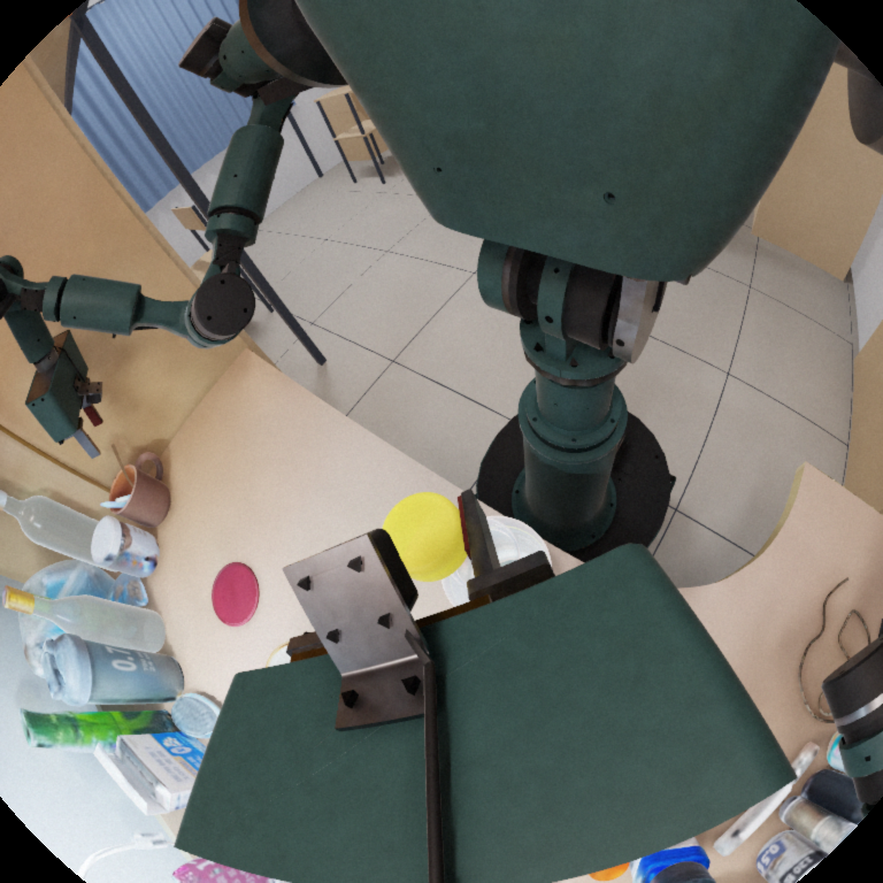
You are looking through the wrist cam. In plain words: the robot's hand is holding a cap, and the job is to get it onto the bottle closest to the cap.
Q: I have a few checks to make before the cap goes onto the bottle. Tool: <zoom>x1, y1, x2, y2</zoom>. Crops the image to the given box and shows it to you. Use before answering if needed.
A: <zoom>290, 380, 580, 670</zoom>
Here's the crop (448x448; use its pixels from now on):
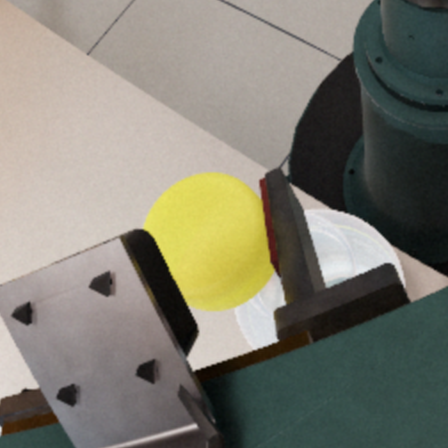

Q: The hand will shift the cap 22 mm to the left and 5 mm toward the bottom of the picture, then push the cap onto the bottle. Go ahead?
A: No. That move goes the wrong way. Tilt the cap's rear end 7 degrees to the right and 6 degrees toward the bottom of the picture, pivoting on its lower end. Move the cap 22 mm to the right and 5 mm toward the bottom of the picture. Then slide it straight on.
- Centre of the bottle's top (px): (296, 266)
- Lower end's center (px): (219, 249)
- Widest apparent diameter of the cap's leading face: 128 px
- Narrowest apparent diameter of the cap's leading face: 112 px
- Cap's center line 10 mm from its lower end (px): (207, 239)
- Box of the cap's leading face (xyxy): [162, 190, 281, 311]
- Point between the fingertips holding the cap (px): (209, 224)
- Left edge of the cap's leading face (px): (162, 254)
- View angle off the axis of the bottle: 14 degrees

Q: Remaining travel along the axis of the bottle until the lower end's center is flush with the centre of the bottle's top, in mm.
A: Unclear from nearly end-on: roughly 0 to 19 mm. A look from the side would settle it.
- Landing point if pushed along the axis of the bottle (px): (229, 256)
